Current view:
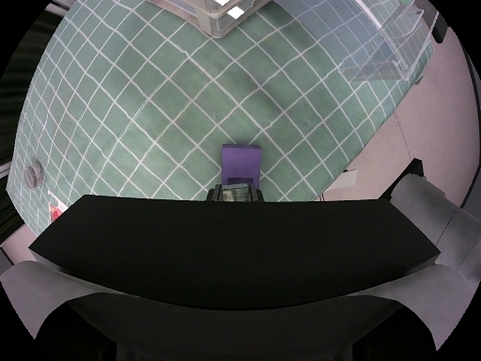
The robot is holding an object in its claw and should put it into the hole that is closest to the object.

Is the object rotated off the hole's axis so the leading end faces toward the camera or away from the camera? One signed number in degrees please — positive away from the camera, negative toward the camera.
7

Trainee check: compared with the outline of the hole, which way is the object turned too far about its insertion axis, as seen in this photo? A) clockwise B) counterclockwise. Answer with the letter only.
B

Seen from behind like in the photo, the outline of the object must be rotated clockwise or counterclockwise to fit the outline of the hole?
clockwise

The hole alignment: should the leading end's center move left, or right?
Right

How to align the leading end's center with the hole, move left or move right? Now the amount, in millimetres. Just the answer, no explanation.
7 mm right

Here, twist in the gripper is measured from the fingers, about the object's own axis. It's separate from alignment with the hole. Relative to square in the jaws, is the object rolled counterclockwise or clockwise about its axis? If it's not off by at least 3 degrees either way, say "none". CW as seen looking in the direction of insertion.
Counterclockwise

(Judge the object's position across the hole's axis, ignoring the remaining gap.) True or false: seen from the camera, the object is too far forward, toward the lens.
False
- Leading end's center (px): (235, 192)
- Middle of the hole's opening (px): (240, 186)
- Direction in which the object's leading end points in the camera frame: [-0.07, -0.24, 0.97]

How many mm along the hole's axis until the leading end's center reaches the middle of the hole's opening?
Unclear from this far: probably 0 to 18 mm. A closer look would settle it.
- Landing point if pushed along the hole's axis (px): (234, 189)
